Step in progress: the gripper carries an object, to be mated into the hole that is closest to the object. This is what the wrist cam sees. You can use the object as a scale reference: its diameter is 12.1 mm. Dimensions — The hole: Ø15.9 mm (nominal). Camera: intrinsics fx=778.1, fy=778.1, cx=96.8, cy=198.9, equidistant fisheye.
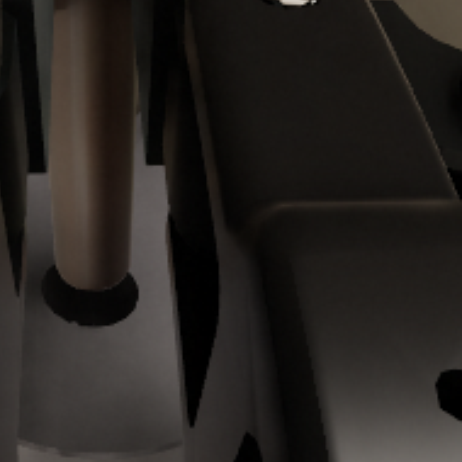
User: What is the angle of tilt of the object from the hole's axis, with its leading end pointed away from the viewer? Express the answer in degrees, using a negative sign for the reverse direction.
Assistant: 4
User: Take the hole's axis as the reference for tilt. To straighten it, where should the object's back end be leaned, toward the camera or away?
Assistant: It should be leaned away from the camera.
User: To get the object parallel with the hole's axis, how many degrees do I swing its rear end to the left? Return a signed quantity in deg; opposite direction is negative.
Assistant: -7
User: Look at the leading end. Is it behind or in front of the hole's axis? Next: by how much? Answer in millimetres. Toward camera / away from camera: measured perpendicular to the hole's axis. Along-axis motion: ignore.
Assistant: Behind, 1.6 mm
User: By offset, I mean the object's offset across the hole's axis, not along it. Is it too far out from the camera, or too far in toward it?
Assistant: Too far out from the camera, 1.6 mm.
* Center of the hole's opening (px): x=90, y=289
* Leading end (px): x=93, y=264
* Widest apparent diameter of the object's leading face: 75 px
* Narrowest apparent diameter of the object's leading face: 56 px
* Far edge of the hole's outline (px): x=95, y=255
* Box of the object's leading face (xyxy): [55, 237, 130, 293]
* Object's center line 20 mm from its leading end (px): x=91, y=171
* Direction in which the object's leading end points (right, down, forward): [0.01, 0.72, 0.69]
